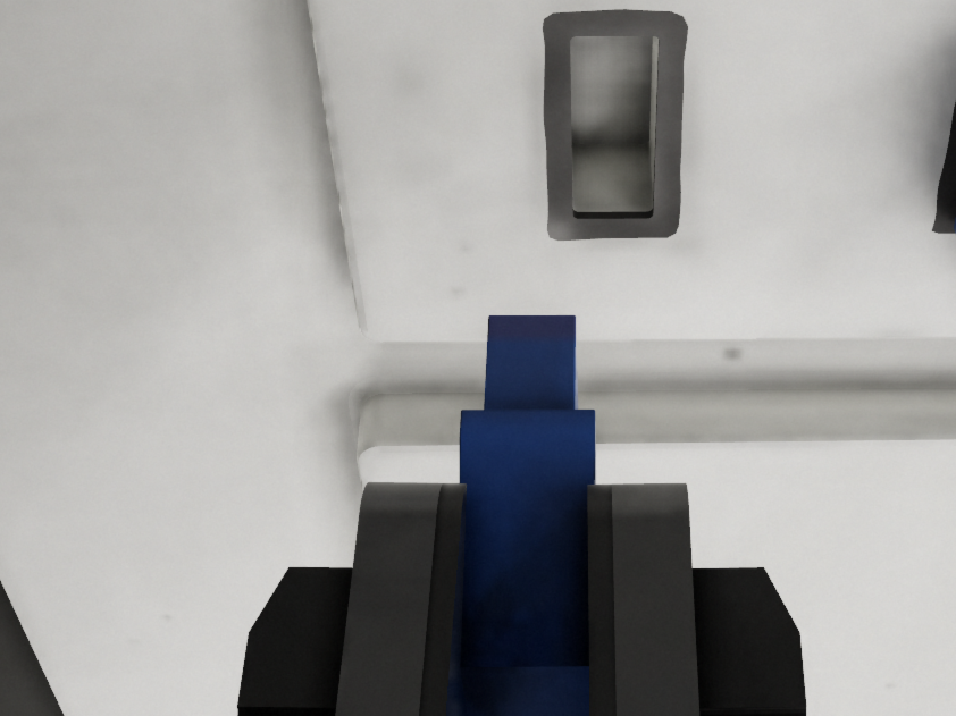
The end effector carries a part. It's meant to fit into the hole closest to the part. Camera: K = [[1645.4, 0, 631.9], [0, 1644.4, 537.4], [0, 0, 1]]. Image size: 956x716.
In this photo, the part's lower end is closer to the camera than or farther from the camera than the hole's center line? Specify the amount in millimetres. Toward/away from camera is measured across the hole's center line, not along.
2.5 mm farther

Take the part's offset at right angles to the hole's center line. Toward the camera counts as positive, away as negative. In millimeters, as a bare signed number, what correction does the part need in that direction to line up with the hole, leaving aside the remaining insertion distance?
2.5

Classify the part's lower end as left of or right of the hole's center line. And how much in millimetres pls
6.5 mm left

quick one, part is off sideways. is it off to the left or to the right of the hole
to the left

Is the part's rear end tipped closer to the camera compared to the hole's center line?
no

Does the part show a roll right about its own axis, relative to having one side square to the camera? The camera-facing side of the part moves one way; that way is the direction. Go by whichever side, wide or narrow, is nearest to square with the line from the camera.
no
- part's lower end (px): (536, 396)
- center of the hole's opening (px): (613, 132)
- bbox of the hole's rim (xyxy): [568, 35, 660, 219]
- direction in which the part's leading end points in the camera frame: [-0.01, -0.82, 0.57]
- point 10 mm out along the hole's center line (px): (616, 208)
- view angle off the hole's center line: 38°
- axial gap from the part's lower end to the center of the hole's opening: 29.0 mm
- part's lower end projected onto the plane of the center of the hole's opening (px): (539, 156)
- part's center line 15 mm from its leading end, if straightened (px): (535, 550)
